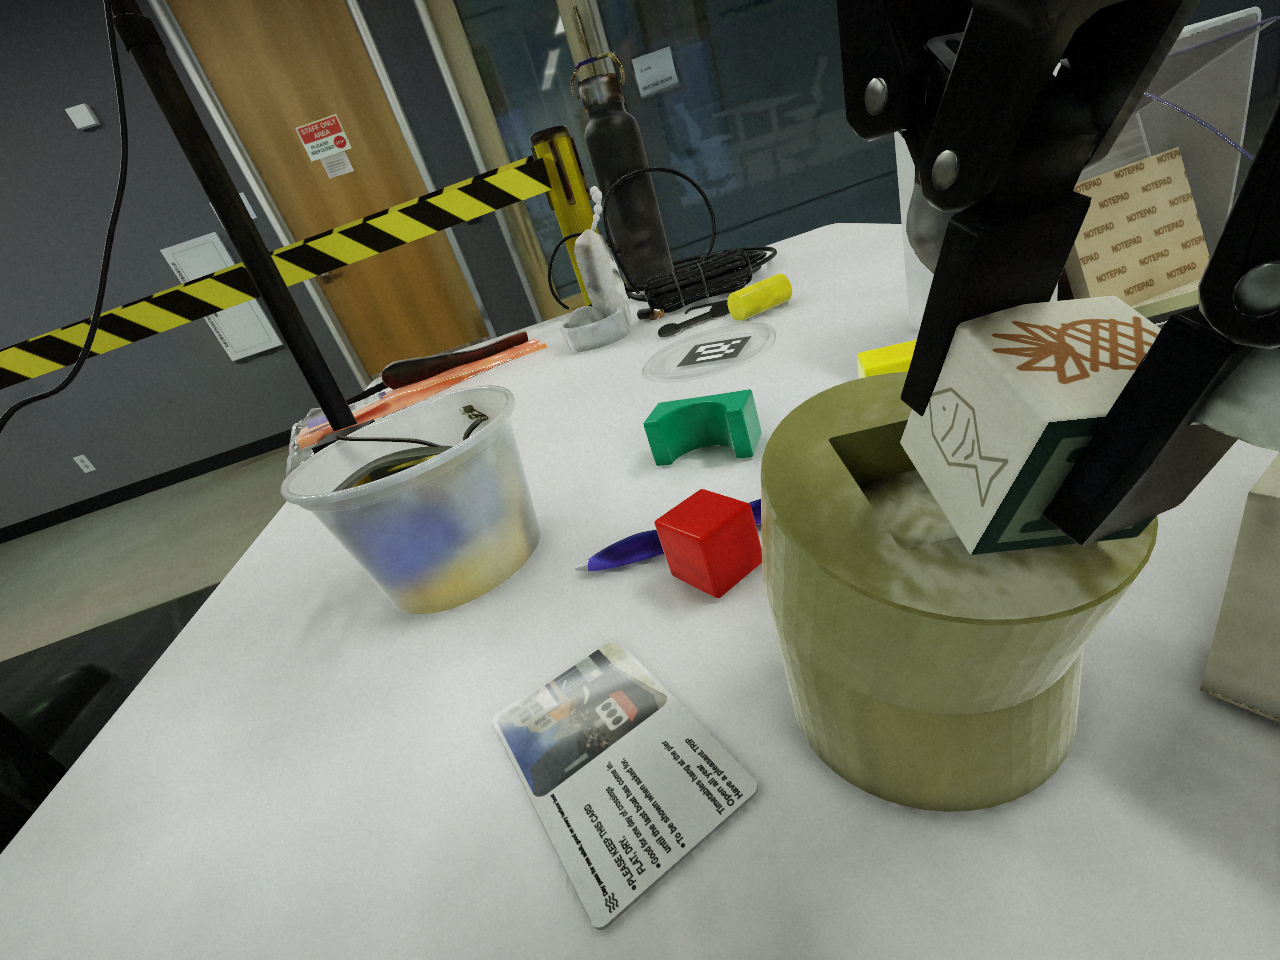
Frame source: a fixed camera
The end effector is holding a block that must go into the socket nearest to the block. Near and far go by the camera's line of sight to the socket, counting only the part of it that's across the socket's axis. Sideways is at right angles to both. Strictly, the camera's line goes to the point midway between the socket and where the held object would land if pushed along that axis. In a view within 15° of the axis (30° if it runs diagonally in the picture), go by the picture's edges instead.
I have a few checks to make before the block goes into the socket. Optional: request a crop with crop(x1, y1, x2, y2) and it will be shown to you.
crop(610, 100, 1280, 770)
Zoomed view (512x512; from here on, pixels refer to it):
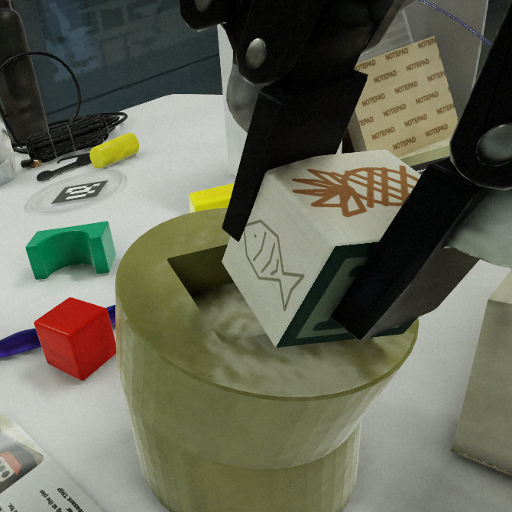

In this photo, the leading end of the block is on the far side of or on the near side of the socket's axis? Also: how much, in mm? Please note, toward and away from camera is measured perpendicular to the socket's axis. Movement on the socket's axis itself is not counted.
7 mm to the near side

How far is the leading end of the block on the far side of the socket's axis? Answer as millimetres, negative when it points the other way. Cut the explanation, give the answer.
-7

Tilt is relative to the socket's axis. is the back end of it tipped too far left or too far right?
right

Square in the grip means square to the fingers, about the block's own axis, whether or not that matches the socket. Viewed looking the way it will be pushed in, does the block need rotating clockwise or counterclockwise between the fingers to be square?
counterclockwise

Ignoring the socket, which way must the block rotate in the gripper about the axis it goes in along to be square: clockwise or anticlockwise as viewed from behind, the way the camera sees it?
anticlockwise

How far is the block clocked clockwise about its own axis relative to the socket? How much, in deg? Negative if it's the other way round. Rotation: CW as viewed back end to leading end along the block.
5

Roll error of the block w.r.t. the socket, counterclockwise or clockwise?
Clockwise

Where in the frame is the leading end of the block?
[303, 295]

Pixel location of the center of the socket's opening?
[251, 282]

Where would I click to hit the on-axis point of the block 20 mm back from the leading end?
[339, 232]

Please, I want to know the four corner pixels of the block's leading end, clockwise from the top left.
[220, 262], [327, 250], [404, 335], [274, 350]

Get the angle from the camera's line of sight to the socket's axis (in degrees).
48

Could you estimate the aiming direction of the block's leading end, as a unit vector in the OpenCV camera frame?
[0.06, 0.70, 0.71]

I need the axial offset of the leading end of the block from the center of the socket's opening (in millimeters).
7

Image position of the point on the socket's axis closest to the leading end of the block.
[256, 265]

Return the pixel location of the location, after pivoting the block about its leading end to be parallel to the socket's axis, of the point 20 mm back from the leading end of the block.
[329, 232]

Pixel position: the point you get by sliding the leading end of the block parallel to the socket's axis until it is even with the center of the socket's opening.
[296, 312]
